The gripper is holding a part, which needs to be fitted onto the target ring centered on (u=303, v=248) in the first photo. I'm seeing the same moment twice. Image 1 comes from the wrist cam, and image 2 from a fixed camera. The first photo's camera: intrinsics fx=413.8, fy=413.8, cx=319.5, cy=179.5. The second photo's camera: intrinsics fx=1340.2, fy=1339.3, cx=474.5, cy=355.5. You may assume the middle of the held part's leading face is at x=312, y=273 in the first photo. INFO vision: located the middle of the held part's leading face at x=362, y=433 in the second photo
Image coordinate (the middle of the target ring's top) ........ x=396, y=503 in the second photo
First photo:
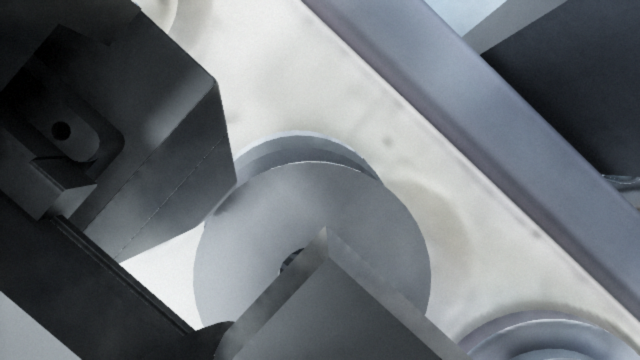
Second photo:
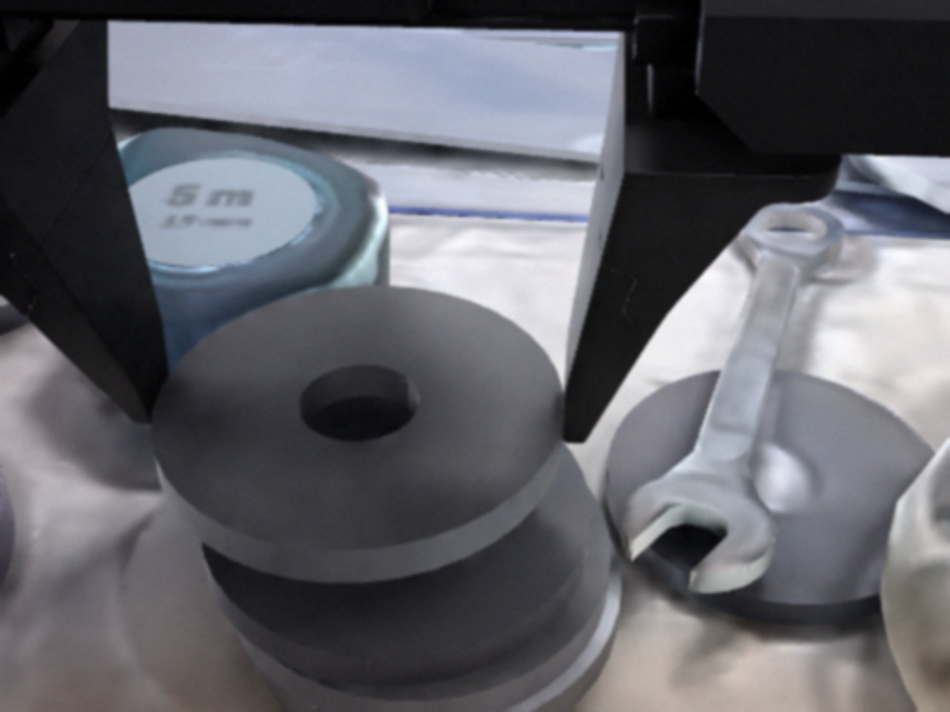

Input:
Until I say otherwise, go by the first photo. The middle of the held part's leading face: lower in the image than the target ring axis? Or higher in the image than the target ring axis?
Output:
Lower
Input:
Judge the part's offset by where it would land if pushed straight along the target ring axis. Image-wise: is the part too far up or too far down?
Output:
Too far down
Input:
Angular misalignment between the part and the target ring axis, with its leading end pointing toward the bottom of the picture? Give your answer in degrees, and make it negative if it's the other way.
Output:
-1
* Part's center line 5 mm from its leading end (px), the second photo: x=360, y=412
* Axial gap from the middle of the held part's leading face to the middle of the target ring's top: 16 mm
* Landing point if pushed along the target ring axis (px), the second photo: x=366, y=497
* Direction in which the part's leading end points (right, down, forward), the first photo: [-0.01, -0.08, 1.00]
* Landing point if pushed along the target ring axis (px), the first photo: x=312, y=261
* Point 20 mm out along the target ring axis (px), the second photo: x=391, y=424
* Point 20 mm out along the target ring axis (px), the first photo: x=301, y=262
